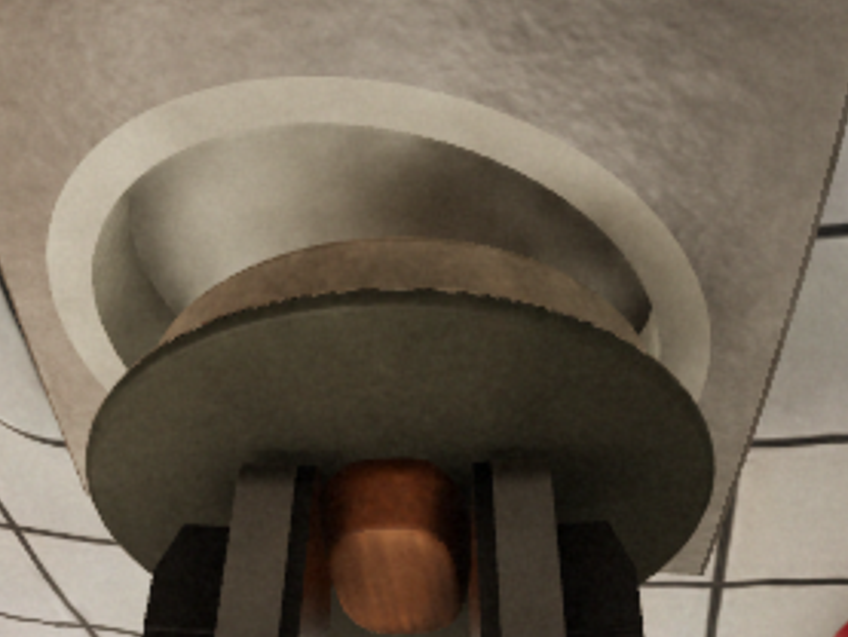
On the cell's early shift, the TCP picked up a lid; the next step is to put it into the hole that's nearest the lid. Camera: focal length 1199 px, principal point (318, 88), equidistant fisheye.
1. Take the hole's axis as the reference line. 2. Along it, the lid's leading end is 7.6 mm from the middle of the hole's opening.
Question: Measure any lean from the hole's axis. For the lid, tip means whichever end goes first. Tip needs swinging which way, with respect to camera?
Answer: Toward the camera.
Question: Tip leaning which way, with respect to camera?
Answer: Away from the camera.
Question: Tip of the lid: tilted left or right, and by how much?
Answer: Left by 8°
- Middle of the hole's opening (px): (367, 346)
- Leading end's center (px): (401, 410)
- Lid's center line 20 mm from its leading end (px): (397, 579)
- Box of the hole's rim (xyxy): [92, 125, 658, 504]
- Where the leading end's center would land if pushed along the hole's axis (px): (413, 354)
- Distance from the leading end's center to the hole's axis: 5.0 mm
